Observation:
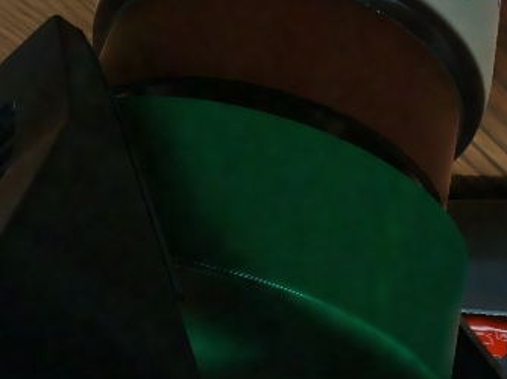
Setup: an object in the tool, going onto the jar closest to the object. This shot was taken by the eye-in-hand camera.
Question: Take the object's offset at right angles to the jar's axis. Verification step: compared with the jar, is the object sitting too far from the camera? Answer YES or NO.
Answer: NO
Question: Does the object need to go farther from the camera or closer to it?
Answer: Farther from the camera, by 2.7 mm.
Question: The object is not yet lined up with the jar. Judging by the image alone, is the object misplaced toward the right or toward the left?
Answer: Toward the left
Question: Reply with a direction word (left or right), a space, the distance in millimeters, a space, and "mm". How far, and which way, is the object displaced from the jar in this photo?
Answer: left 0.8 mm
